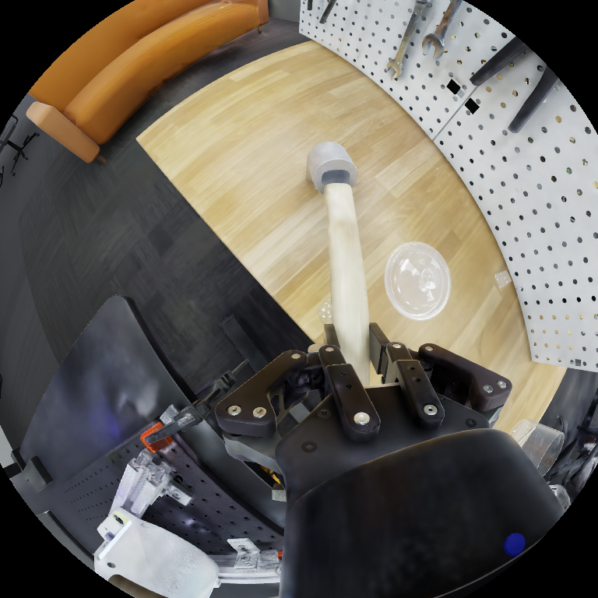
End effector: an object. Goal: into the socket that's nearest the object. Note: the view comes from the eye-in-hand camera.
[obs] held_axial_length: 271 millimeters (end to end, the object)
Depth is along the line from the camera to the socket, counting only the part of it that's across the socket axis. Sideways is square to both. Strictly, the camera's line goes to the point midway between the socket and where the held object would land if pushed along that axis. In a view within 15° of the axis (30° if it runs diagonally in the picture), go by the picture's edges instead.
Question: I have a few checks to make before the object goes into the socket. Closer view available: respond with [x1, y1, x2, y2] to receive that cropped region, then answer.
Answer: [280, 150, 430, 300]
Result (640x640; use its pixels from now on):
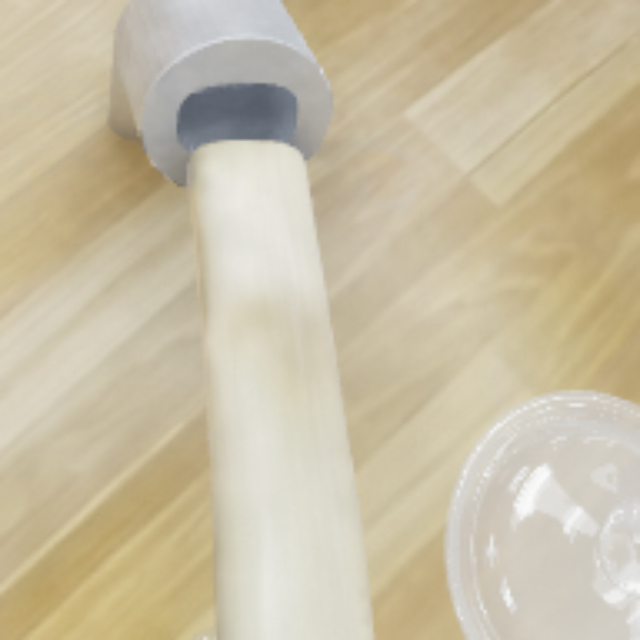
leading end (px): [245, 166]
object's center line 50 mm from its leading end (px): [266, 335]

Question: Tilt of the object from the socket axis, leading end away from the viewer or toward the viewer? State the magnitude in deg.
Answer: toward, 5°
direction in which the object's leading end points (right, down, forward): [0.00, -0.94, 0.33]

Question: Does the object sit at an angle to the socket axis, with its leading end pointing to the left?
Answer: no

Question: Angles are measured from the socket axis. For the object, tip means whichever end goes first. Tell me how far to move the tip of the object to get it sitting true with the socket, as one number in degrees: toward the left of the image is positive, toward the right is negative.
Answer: 10°
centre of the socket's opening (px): [238, 120]
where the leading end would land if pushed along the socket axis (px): [242, 160]

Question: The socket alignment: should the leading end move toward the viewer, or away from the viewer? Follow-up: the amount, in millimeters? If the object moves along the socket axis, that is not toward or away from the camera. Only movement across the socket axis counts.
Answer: toward, 11.7 mm

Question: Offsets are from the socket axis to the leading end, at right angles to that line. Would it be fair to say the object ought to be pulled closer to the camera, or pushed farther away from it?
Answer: pulled
